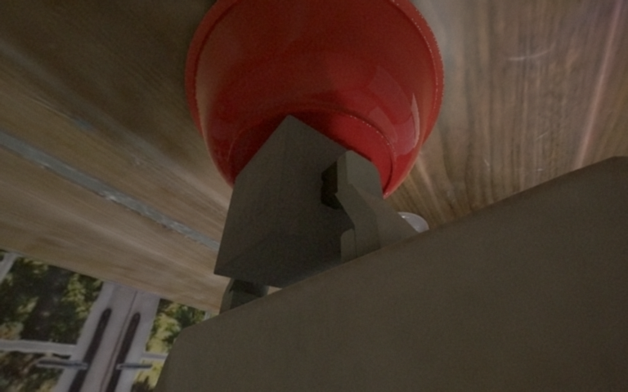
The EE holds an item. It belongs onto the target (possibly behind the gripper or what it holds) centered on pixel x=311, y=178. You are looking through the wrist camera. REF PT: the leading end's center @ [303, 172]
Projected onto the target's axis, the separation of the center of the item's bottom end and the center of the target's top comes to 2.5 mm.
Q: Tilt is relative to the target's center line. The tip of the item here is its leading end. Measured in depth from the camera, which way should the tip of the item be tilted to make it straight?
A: Away from the camera
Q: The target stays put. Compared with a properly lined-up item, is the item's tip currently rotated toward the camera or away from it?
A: The tip is rotated 3° toward the camera.
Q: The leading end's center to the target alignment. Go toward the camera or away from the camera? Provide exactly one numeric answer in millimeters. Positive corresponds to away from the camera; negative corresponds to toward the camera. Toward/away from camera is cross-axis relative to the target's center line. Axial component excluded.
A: +7.7
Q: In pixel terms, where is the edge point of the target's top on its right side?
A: [373, 181]
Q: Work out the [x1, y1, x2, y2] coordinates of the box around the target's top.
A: [248, 127, 375, 213]
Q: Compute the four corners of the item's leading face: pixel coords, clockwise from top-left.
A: [288, 113], [376, 166], [313, 209], [235, 177]
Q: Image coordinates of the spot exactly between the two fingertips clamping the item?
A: [301, 201]
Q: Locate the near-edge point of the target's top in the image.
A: [315, 127]
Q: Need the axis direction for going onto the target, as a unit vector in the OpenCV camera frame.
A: [0.02, -0.79, 0.62]
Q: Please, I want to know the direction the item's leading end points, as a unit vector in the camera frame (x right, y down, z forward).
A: [0.01, -0.82, 0.57]
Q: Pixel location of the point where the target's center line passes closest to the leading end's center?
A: [311, 182]
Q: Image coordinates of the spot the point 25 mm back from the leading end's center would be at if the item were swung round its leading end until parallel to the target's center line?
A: [301, 210]
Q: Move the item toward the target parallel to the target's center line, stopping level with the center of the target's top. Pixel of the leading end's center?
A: [304, 168]
